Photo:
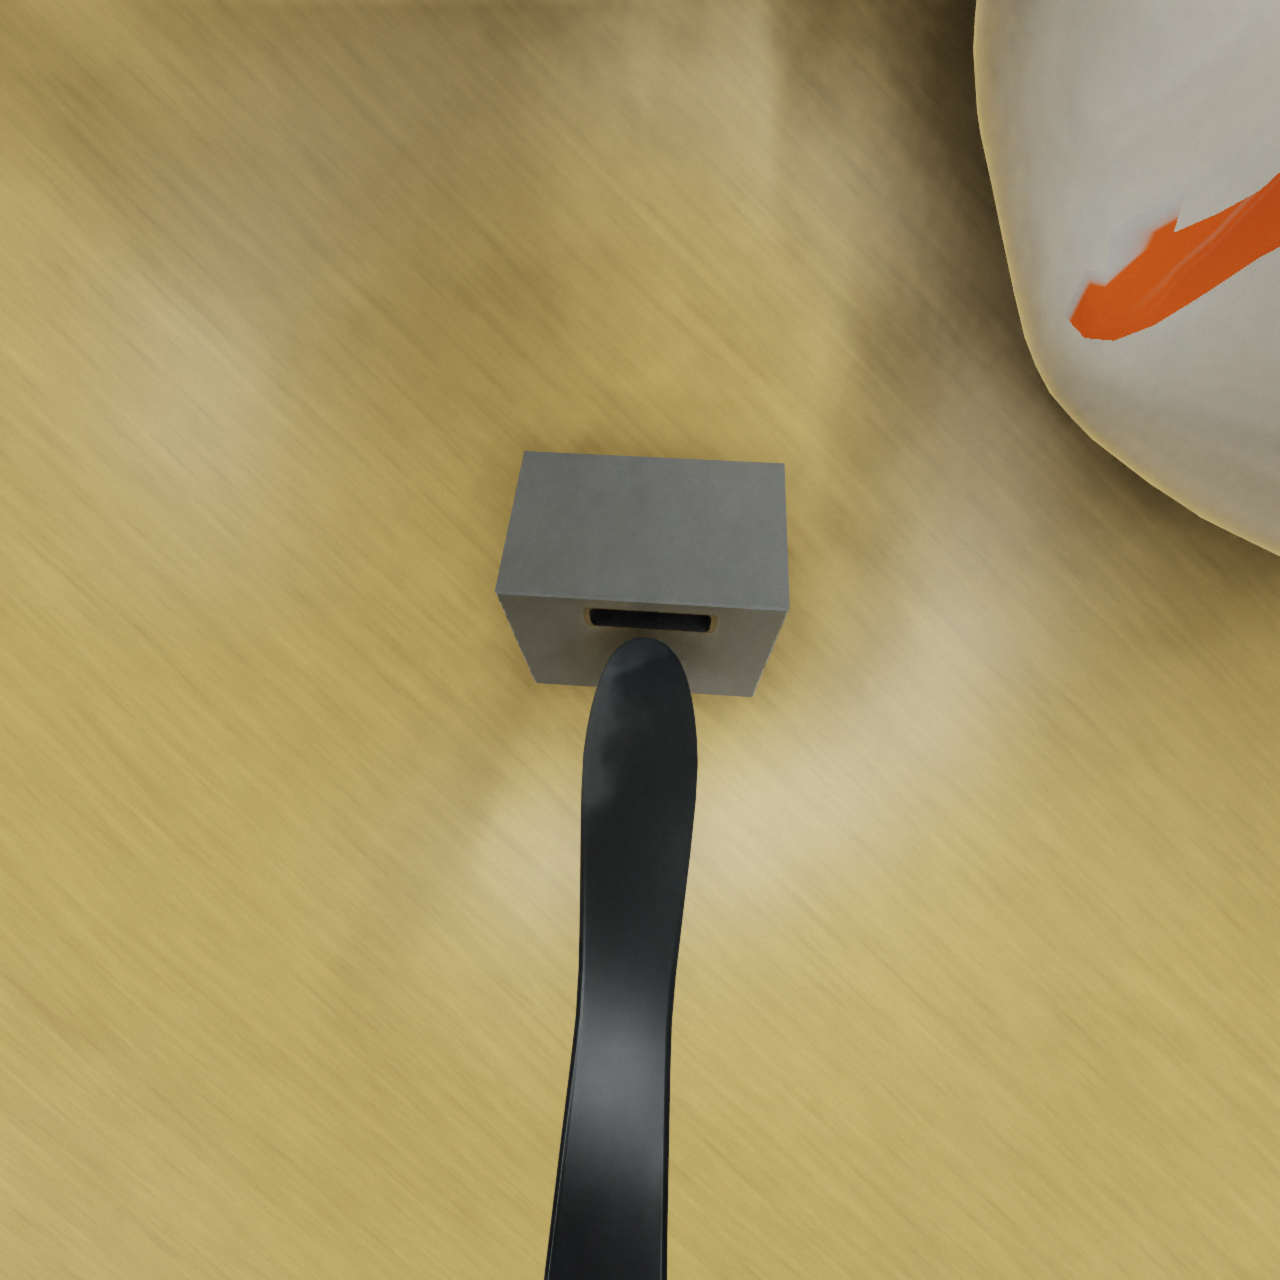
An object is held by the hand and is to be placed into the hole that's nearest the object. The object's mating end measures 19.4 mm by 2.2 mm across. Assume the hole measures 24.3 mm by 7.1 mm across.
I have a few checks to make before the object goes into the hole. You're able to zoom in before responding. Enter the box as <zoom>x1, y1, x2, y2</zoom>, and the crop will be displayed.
<zoom>310, 570, 820, 1080</zoom>
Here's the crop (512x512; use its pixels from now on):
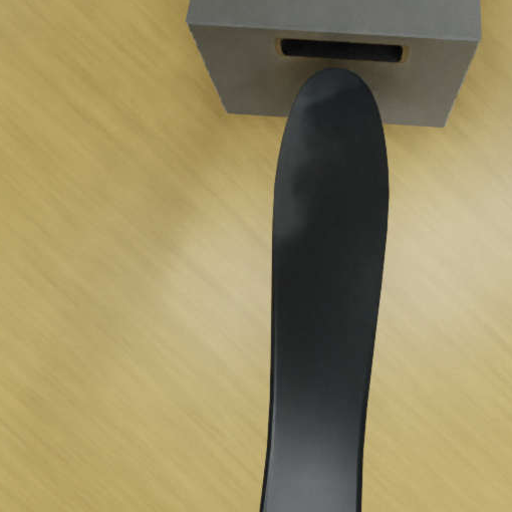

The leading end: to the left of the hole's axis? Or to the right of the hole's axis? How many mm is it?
0.3 mm left

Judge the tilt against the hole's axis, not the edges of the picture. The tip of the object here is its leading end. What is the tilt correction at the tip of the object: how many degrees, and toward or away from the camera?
7° toward the camera

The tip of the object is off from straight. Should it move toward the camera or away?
toward

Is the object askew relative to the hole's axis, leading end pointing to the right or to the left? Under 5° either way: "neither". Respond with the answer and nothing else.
neither

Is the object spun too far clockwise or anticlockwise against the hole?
clockwise

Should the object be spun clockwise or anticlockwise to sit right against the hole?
anticlockwise
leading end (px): (338, 69)
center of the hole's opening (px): (341, 50)
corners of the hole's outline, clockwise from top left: (279, 38), (403, 45), (400, 62), (282, 55)
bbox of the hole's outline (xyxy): [279, 38, 403, 62]
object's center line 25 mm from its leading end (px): (330, 189)
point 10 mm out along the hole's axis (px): (337, 96)
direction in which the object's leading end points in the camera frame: [0.06, -0.84, 0.55]
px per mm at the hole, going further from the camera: 2.4
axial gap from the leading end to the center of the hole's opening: 4.5 mm
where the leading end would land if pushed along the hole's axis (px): (339, 49)
